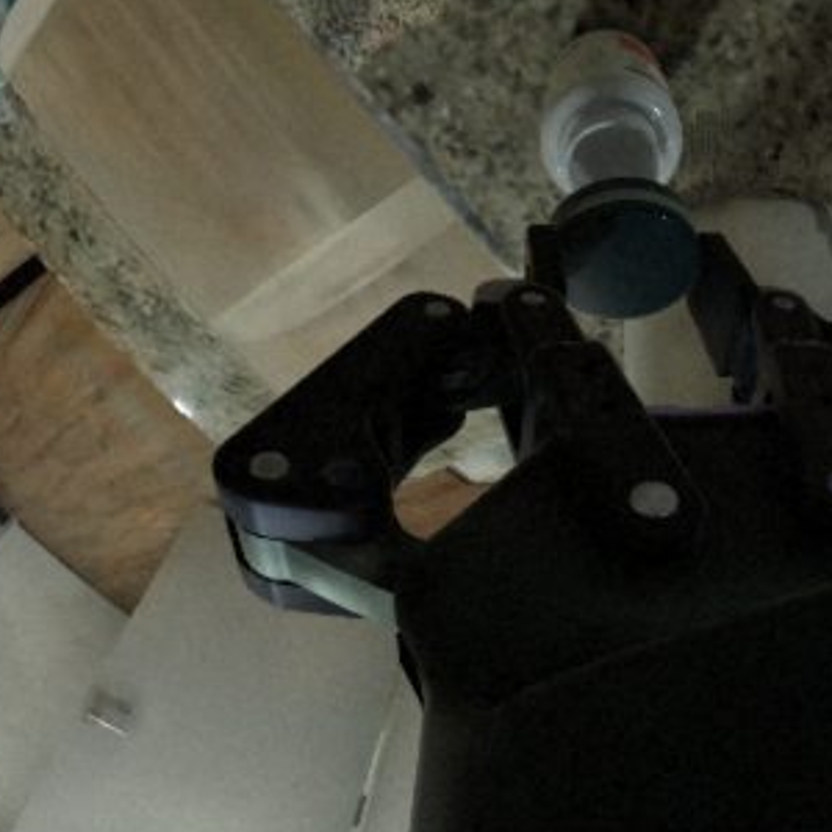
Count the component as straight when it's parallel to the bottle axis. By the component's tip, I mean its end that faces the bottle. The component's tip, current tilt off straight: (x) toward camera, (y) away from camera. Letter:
x
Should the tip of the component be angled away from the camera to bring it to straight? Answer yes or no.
yes
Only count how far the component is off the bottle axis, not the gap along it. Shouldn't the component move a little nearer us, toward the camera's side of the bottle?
Yes
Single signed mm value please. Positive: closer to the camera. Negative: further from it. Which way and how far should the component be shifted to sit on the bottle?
3.2
